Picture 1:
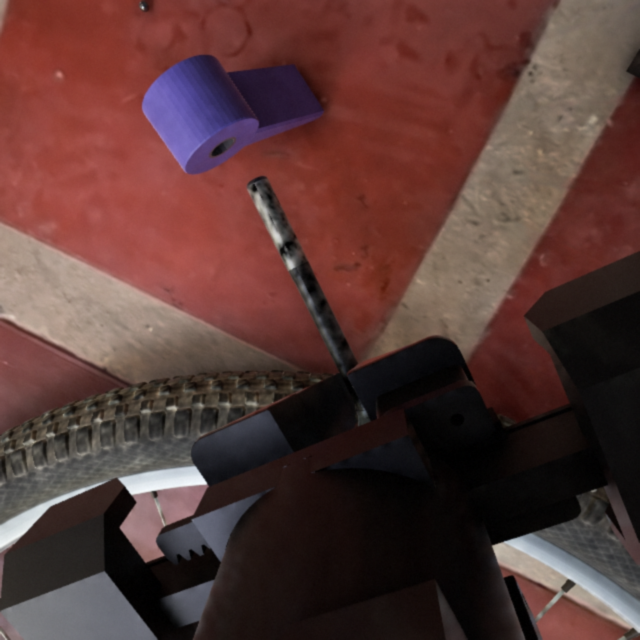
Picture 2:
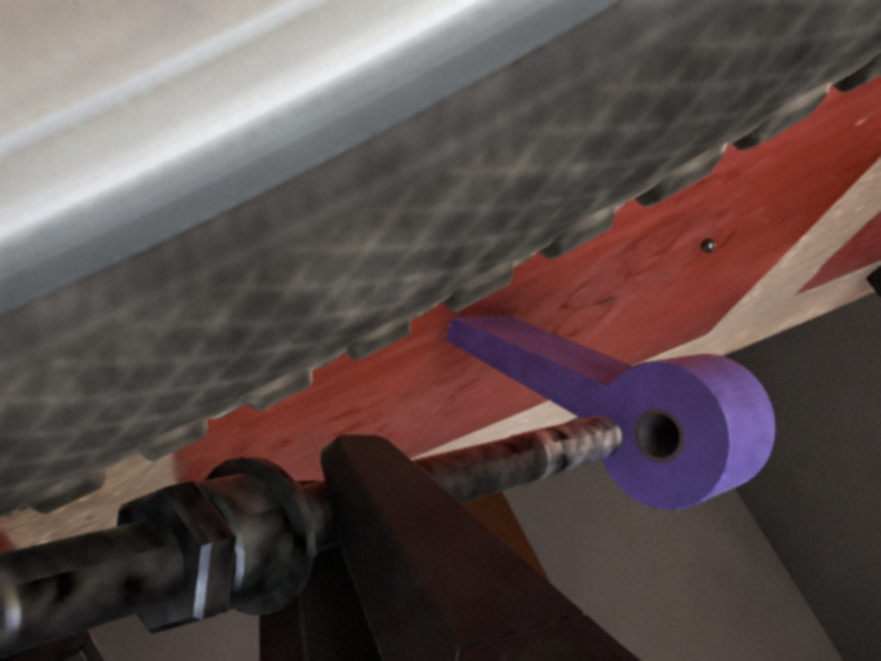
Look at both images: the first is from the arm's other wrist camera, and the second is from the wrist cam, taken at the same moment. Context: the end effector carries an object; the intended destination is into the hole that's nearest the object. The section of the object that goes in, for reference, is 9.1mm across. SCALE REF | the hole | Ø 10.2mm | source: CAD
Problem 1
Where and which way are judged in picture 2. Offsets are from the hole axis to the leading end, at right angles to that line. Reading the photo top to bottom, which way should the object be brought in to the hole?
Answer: Toward the bottom
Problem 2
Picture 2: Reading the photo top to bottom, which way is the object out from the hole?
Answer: Toward the top
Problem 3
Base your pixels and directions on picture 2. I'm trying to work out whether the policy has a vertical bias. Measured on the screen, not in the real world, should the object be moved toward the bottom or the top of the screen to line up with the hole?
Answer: Bottom
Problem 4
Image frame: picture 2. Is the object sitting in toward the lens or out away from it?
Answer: out
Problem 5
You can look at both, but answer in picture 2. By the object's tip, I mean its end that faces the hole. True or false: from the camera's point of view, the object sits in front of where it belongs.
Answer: False
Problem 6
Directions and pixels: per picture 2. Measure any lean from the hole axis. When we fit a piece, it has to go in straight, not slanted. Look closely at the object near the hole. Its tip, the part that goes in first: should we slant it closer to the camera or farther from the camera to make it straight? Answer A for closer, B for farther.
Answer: A
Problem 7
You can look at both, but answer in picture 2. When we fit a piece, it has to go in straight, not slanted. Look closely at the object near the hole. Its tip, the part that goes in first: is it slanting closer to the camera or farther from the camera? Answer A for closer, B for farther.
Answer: B
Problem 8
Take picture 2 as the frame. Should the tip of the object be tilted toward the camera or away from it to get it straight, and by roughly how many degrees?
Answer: Toward the camera, 8°
